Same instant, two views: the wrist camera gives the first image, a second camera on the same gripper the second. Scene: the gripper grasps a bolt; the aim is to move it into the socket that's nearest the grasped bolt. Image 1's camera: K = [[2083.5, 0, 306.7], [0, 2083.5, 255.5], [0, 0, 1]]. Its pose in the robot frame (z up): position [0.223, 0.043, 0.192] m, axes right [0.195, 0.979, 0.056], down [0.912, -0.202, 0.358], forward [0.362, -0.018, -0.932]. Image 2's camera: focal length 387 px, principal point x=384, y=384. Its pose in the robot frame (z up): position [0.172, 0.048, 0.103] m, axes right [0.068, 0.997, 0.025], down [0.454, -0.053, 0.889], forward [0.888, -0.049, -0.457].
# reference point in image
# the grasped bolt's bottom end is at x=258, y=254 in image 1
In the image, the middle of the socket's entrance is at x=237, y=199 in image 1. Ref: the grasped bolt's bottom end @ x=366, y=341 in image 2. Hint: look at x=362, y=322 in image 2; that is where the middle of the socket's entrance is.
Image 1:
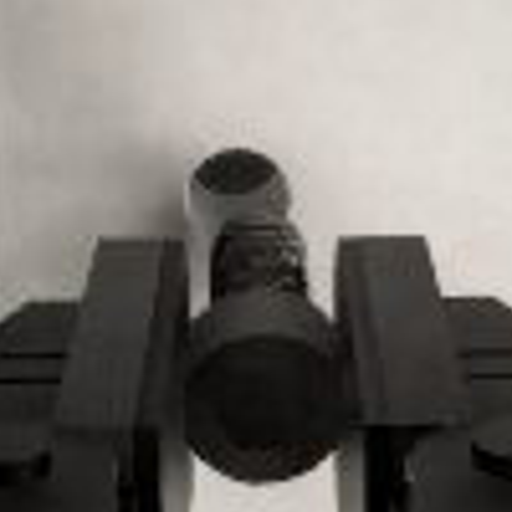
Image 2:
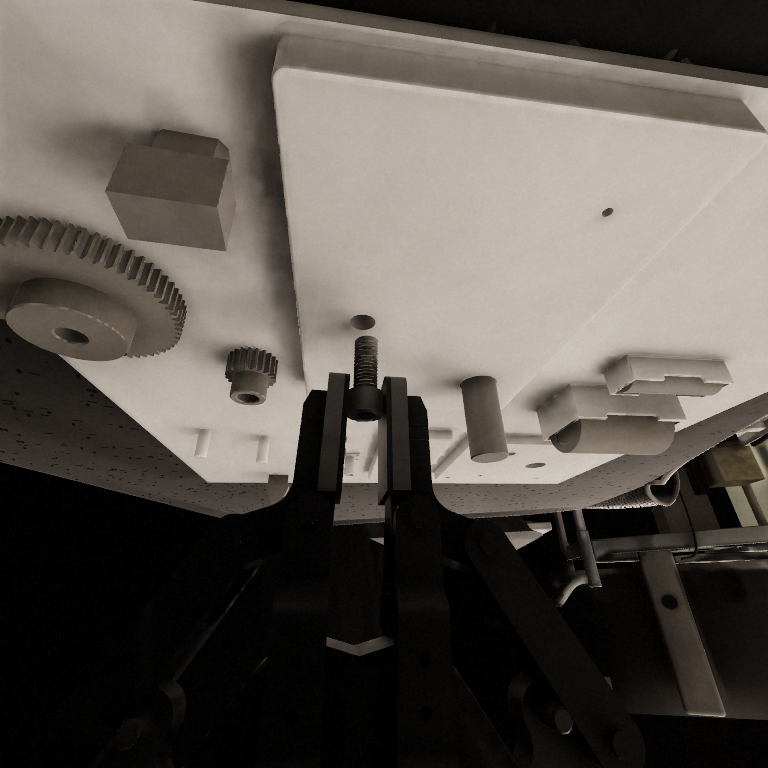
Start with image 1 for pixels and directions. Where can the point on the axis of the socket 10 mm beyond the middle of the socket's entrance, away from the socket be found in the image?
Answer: x=240, y=239

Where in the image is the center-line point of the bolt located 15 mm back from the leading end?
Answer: x=261, y=331

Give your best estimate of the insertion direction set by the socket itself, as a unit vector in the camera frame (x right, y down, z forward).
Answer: [-0.06, -0.36, 0.93]

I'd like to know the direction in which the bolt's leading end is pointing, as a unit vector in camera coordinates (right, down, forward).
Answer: [-0.04, -0.41, 0.91]

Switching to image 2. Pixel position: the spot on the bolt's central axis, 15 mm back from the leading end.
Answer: x=365, y=379

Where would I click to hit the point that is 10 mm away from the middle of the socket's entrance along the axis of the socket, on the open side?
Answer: x=362, y=346

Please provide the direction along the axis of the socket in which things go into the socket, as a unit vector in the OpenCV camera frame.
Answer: [-0.03, -0.89, 0.46]

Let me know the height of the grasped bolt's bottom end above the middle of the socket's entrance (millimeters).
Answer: 5.7 mm

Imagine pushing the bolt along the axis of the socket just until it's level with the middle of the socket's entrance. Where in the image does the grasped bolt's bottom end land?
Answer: x=366, y=328

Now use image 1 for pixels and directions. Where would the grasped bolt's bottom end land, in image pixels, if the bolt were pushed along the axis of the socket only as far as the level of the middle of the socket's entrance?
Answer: x=256, y=231

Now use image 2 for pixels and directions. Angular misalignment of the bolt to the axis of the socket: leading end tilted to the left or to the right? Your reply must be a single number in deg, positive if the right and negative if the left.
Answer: 1

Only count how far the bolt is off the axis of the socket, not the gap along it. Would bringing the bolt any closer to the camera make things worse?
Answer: No

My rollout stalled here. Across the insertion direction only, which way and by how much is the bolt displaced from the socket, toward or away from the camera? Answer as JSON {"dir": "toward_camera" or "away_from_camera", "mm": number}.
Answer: {"dir": "away_from_camera", "mm": 3.1}

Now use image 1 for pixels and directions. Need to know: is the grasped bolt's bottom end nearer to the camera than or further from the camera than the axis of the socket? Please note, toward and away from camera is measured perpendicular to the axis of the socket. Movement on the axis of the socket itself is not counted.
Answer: further

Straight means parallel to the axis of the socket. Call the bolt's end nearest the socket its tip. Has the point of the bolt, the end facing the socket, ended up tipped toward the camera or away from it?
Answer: Toward the camera
